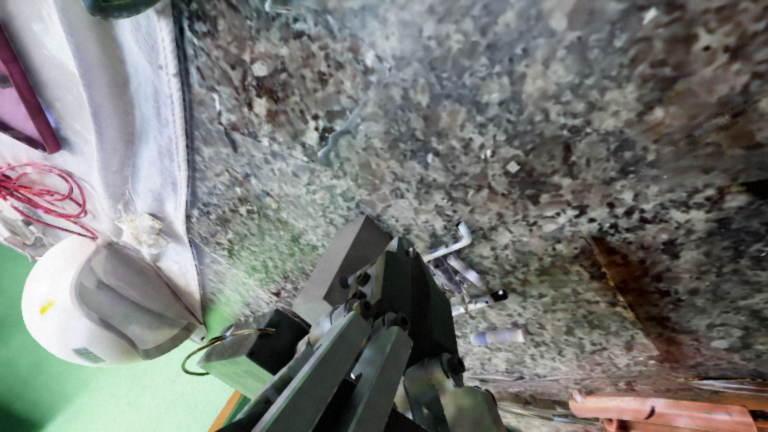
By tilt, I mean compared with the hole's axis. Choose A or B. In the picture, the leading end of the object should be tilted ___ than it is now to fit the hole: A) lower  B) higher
B
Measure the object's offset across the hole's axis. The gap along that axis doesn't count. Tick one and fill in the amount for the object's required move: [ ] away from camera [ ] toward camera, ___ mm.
Toward camera, 2.3 mm
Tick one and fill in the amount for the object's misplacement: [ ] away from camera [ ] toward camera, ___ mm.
Away from camera, 2.3 mm
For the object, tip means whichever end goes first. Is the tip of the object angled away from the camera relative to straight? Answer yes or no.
yes
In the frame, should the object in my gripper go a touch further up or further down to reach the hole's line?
up
